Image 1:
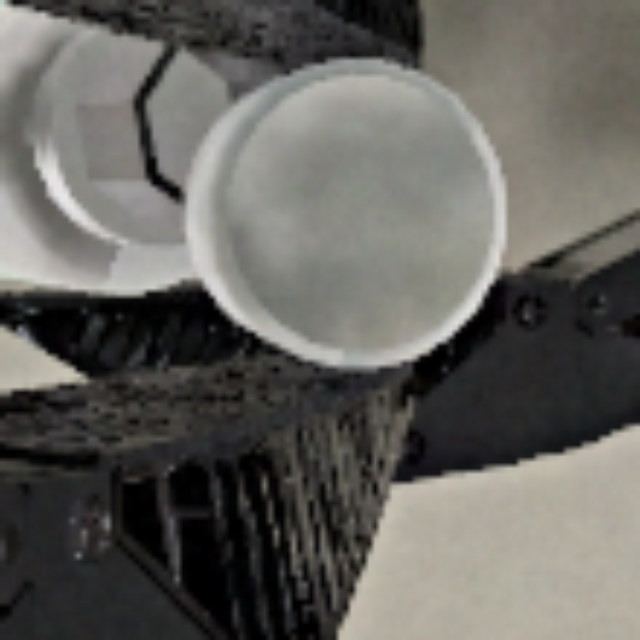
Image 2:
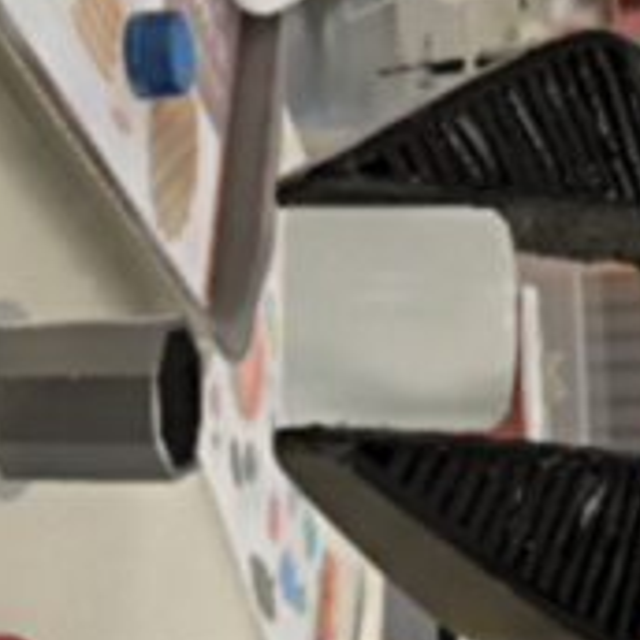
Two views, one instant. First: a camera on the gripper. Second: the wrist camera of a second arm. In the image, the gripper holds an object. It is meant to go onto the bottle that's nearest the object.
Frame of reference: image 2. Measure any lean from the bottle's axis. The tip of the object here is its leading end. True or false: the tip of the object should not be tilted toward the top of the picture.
True
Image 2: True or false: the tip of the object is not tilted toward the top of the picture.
False
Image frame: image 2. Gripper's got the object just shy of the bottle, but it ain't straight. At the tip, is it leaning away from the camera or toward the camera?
Toward
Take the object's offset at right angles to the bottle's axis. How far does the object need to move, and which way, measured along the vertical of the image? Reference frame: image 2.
9.6 mm toward the bottom
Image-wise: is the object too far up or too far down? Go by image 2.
Too far up
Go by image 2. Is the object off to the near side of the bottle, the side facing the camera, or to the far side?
near
